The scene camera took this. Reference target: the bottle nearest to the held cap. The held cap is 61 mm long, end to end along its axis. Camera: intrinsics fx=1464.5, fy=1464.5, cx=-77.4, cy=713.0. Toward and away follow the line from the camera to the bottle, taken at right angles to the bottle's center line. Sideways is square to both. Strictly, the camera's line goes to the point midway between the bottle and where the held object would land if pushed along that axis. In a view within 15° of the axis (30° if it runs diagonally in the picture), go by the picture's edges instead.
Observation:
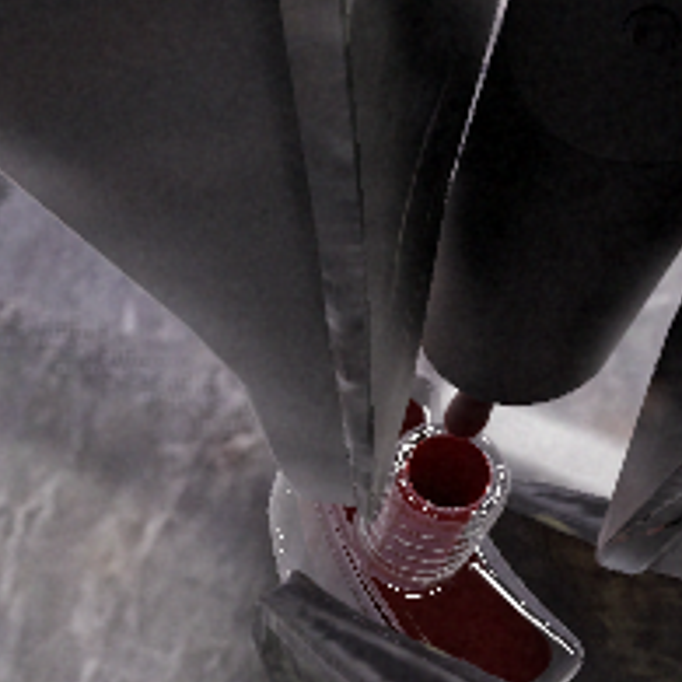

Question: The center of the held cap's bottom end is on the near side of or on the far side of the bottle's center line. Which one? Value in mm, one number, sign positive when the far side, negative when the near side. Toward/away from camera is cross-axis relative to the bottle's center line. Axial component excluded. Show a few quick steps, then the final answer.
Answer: Bottom at [462, 423], bottle at [448, 471]
Gap along the axis ≈ 1.0 mm
Pushed straight in, it lands at [460, 428]
Its miss has a component of 44.1 px to the far side
Scale that way ≈ 9.72 px/mm
Offset = 44.1 / 9.72 = 4.5 mm
=> 4.5
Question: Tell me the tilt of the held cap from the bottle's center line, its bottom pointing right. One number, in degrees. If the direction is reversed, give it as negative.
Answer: 0
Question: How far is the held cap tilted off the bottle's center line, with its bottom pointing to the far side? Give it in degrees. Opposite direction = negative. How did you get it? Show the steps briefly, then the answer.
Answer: Bottom at [462, 423]
50 mm back along its center line: [597, 136]
If it were straight, that would be at [656, 19]
The difference has a component of 121.4 px to the near side
At about 14.03 px/mm, that's 121.4 / 14.03 = 8.7 mm
Its tail end leans asin(8.7 / 50) = 10° that way, so its bottom points to the far side
=> 10
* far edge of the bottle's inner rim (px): [464, 439]
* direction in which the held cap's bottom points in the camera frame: [0.20, 0.15, 0.97]
